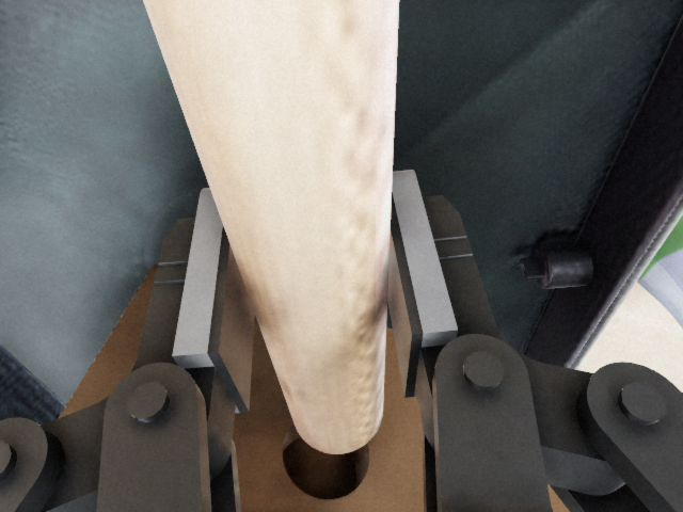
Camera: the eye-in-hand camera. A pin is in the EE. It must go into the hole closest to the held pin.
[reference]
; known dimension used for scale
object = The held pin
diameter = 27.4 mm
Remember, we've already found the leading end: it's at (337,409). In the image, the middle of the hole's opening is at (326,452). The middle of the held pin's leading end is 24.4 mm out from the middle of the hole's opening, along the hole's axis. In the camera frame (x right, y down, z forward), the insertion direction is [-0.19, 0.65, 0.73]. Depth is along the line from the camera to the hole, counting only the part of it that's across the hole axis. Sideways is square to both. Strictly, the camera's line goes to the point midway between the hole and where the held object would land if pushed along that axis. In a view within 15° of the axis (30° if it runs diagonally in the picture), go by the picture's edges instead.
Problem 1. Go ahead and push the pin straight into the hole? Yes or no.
No. Tilt the pin's rear end 11° right and 8° away from the camera, pivoting on its leading end. Move the pin 0.0022 m right and 0.0036 m towards the camera. Then guide it straight in.
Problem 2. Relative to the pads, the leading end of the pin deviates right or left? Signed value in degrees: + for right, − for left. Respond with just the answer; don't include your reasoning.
0
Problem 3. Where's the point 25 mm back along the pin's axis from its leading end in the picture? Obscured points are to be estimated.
(332,373)
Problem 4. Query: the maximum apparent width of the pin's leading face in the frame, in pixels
91
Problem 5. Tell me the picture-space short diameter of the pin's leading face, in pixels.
87
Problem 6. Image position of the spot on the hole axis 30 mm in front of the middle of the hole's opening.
(343,414)
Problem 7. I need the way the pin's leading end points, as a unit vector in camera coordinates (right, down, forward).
[0.05, 0.62, 0.78]
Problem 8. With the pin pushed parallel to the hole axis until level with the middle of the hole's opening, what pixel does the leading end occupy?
(324,439)
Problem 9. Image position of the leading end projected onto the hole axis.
(339,422)
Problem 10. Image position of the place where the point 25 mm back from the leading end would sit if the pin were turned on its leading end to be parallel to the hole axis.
(354,369)
